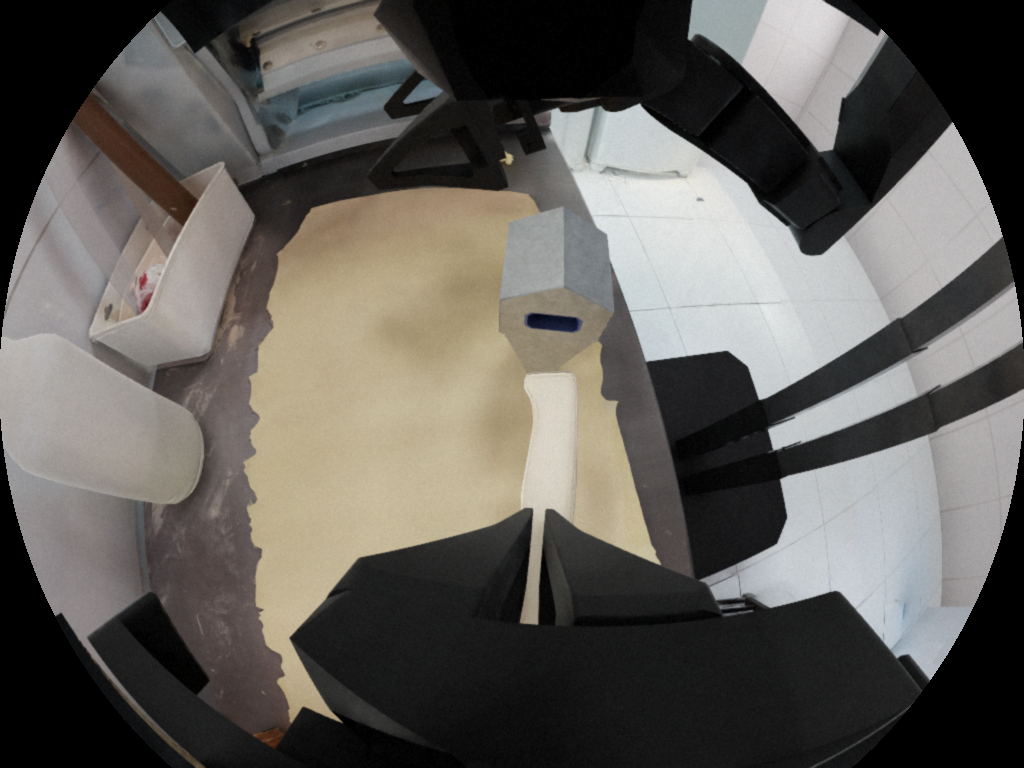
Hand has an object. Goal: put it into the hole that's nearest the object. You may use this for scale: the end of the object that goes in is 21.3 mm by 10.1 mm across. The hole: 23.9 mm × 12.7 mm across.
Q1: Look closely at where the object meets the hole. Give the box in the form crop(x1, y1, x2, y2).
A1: crop(320, 230, 670, 580)
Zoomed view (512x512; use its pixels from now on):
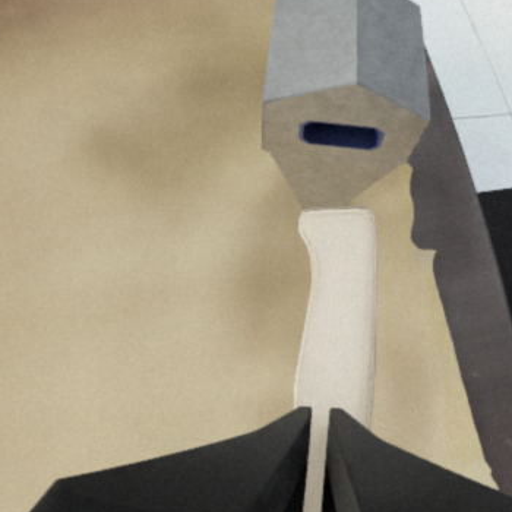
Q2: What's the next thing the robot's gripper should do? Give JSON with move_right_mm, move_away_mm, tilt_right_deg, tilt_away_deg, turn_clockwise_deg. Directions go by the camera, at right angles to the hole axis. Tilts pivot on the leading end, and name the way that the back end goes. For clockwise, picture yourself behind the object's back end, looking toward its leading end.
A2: {"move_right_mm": -0.1, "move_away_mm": 3.3, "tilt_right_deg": 0, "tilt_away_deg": 7, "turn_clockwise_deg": 18}
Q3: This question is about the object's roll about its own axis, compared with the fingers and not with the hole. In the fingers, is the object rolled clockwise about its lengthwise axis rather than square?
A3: no
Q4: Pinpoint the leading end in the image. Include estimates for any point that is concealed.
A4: [338, 211]
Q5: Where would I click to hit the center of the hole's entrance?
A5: [341, 136]
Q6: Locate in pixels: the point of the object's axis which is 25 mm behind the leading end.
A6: [334, 296]
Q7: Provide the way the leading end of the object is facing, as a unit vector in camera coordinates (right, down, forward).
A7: [0.09, -0.89, 0.45]
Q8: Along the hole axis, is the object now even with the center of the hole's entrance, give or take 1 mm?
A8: no
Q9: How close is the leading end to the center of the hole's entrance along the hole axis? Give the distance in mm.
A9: 27 mm
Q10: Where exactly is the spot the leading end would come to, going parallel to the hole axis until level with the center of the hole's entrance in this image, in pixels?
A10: [341, 130]
